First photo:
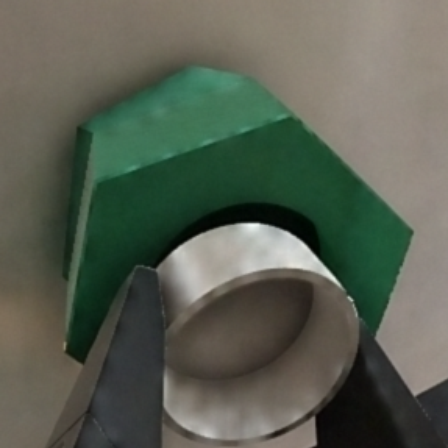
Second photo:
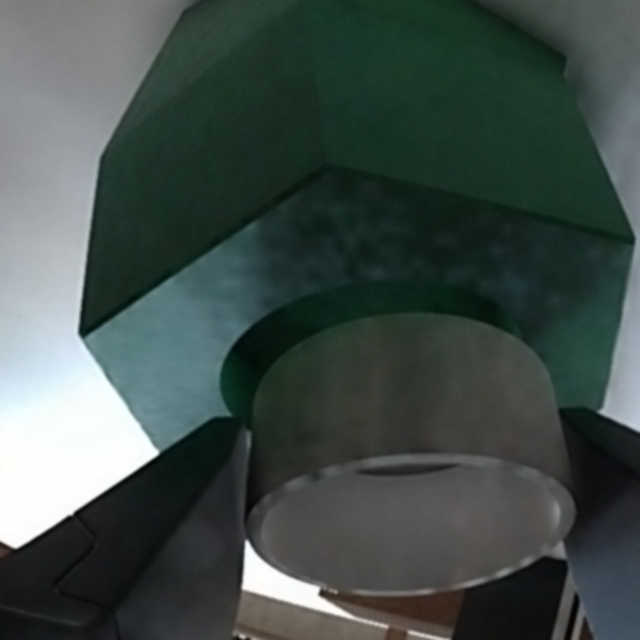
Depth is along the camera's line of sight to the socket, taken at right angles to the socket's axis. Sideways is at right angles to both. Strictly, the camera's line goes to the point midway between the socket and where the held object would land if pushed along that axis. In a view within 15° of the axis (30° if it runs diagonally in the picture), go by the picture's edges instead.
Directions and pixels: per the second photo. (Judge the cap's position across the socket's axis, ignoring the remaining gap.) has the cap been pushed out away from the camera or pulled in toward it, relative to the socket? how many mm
pulled in toward the camera, 0.7 mm
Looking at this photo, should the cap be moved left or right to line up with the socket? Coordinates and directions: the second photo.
It should be moved left.
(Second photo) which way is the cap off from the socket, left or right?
right
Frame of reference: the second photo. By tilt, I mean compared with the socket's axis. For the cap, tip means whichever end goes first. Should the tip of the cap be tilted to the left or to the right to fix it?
The tip should be tilted to the left.
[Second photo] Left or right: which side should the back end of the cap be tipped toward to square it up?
Right
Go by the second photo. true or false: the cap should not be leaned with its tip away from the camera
true
